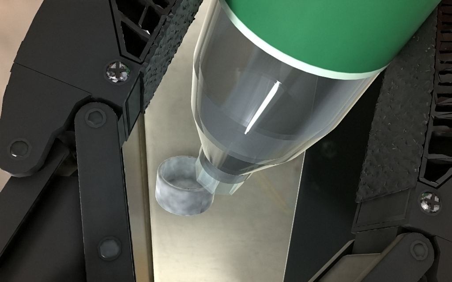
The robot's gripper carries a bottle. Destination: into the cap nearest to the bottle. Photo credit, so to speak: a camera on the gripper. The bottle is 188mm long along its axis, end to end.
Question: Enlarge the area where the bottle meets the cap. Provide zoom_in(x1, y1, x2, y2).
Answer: zoom_in(80, 10, 330, 260)
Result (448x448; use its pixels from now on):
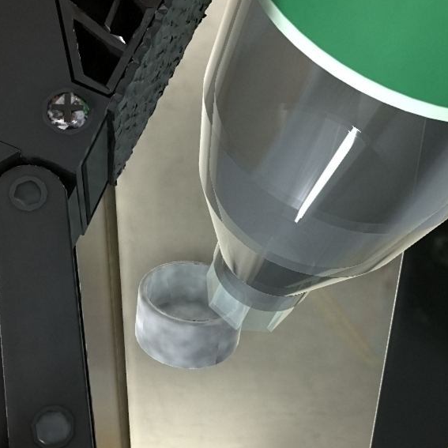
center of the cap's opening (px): [193, 291]
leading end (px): [249, 293]
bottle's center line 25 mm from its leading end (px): [279, 236]
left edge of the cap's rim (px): [146, 283]
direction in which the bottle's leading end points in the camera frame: [-0.30, 0.58, 0.76]
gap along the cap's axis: 0.0068 m
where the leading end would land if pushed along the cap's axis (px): [245, 313]

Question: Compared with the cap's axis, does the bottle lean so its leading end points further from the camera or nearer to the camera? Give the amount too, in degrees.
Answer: further, 19 deg

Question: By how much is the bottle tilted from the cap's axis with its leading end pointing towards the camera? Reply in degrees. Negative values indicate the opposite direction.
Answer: -19

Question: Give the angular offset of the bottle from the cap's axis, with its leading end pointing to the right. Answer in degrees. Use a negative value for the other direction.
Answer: -10

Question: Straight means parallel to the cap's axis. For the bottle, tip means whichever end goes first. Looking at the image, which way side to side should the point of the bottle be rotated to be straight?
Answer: Right

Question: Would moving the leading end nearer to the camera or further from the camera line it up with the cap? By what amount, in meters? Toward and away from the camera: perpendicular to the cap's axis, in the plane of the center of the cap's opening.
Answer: further, 0.0062 m

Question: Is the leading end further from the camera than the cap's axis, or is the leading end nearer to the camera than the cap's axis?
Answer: nearer
